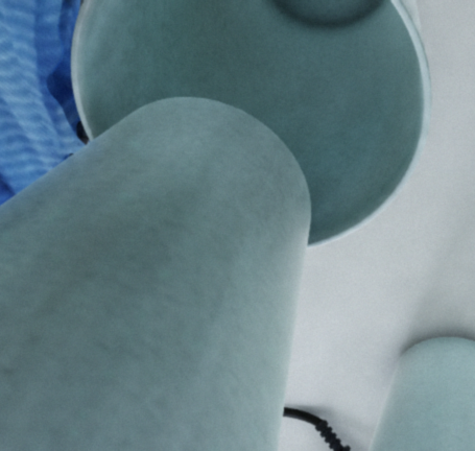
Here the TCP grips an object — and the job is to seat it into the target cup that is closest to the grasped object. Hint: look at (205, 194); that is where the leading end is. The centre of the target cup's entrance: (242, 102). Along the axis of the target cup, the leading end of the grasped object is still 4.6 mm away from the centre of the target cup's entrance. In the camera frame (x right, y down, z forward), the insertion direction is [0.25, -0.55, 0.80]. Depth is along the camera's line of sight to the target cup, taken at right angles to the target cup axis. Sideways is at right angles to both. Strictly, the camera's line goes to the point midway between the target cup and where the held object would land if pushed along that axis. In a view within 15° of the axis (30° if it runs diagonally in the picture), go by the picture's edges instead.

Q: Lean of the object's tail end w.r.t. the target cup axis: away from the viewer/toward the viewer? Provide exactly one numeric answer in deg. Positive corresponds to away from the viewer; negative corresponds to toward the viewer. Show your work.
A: Leading end at (205, 194)
50 mm back along its center line: (129, 318)
If it were straight, that would be at (137, 320)
The difference has a component of 2.6 px away from the viewer
At about 3.4 px/mm, that's 2.6 / 3.4 = 0.8 mm
Its tail end leans asin(0.8 / 50) = 1° that way, so its leading end points toward the viewer
So: 1

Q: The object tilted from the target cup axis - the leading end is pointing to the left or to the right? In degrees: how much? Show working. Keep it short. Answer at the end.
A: Leading end at (205, 194)
50 mm back along its center line: (129, 318)
If it were straight, that would be at (137, 320)
The difference has a component of 7.5 px to the left
At about 4.85 px/mm, that's 7.5 / 4.85 = 1.5 mm
Its tail end leans asin(1.5 / 50) = 2° that way, so its leading end points to the right
So: 2° right

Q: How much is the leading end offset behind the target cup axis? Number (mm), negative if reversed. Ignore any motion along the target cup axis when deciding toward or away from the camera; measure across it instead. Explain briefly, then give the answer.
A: Leading end at (205, 194), target cup at (242, 102)
Gap along the axis ≈ 4.6 mm
Pushed straight in, it lands at (210, 185)
Its miss has a component of 88.0 px away from the viewer
Scale that way ≈ 3.38 px/mm
Offset = 88.0 / 3.38 = 26.0 mm
So: 26.0
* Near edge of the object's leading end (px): (251, 112)
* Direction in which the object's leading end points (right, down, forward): [0.28, -0.54, 0.79]
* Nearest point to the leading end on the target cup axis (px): (237, 110)
